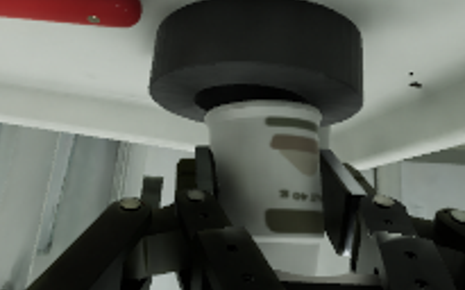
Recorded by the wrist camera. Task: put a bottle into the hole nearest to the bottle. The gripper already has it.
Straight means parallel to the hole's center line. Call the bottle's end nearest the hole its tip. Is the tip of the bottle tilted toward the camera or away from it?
toward
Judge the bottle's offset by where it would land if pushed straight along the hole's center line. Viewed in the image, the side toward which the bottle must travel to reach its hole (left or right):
Left
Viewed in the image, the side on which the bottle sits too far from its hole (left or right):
Right
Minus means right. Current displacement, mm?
-4.6 mm
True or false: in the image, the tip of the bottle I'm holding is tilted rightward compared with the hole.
False
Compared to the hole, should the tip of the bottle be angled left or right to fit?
Right.
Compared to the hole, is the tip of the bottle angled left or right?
Left.
